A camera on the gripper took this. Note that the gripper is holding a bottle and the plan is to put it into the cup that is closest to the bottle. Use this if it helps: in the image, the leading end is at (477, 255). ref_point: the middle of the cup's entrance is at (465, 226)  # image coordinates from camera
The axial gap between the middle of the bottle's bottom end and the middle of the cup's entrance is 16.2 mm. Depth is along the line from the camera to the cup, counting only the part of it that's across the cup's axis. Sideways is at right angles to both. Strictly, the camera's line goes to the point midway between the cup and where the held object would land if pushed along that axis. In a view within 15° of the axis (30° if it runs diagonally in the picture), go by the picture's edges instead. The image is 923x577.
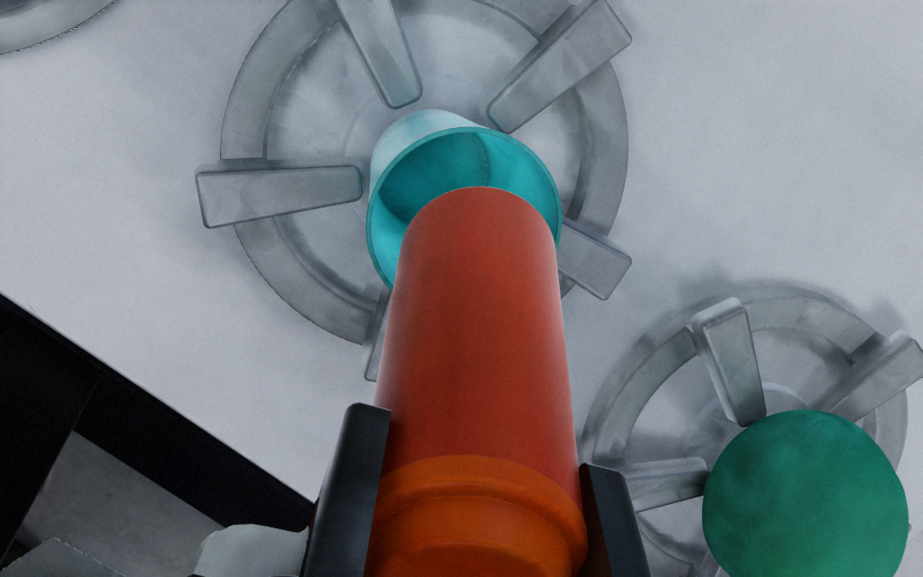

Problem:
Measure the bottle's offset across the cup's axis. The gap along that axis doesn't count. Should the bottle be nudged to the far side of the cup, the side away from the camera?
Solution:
No
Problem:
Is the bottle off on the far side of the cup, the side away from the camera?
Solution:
Yes
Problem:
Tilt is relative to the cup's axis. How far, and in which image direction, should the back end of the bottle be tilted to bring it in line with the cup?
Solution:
13° to the right
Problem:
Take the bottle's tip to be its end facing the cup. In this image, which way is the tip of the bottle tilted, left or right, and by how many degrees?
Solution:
Right, 13 degrees
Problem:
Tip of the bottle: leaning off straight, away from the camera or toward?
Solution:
Toward
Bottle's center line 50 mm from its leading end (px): (484, 389)
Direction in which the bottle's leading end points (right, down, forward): [-0.01, -0.51, 0.86]
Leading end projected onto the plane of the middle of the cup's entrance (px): (465, 235)
